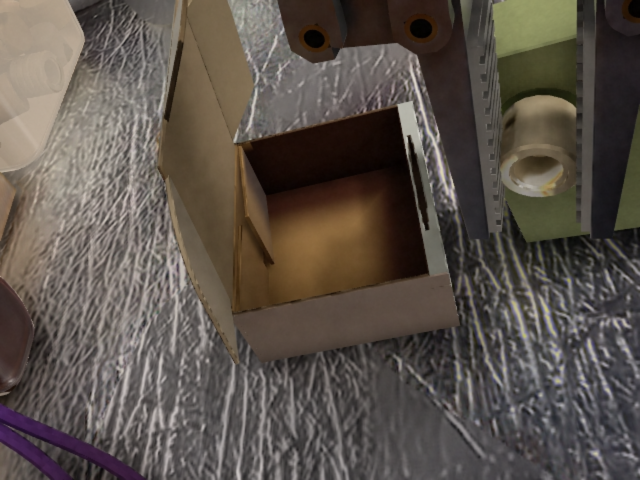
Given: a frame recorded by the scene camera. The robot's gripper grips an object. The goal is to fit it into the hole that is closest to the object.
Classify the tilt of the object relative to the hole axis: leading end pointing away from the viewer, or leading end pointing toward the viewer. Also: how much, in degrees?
toward, 1.5°
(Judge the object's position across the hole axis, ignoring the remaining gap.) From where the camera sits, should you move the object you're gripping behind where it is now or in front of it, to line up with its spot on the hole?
Behind
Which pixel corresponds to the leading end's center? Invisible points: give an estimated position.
[541, 121]
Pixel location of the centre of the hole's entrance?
[542, 121]
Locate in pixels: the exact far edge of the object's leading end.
[540, 147]
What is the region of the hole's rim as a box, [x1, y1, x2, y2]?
[496, 87, 590, 152]
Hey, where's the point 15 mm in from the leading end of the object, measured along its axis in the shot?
[538, 168]
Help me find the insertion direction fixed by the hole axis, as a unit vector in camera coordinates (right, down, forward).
[0.19, -0.81, 0.56]
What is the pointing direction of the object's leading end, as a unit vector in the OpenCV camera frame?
[0.20, -0.82, 0.53]
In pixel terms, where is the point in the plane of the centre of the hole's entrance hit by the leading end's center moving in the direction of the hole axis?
[541, 105]
